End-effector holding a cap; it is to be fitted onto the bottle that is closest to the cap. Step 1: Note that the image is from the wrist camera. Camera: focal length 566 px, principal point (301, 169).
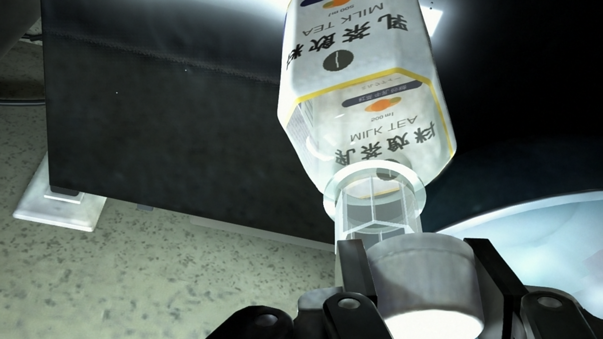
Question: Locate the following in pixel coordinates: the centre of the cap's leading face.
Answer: (416, 258)
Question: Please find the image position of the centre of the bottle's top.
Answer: (379, 249)
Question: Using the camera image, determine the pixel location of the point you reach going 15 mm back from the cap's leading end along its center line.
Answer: (422, 308)
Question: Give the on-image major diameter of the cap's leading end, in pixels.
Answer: 113
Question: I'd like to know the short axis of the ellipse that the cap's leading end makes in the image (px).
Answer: 49
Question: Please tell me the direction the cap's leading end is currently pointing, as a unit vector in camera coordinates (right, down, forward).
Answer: [0.01, -0.82, 0.58]
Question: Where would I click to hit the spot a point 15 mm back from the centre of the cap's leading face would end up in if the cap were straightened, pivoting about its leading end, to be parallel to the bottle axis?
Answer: (422, 303)
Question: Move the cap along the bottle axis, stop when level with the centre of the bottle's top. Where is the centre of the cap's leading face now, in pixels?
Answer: (413, 241)
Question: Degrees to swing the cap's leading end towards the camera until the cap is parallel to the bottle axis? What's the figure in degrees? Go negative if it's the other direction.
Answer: -12
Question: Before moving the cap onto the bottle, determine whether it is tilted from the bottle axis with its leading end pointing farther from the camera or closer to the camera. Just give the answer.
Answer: Closer
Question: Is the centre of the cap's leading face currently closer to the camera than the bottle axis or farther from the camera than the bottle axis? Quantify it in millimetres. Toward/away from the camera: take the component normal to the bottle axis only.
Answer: 2.6 mm closer
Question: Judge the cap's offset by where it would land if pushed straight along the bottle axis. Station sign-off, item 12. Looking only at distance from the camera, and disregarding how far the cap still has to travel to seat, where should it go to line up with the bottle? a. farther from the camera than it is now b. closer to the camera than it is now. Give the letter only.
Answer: a
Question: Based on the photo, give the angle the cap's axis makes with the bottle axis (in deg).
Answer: 12
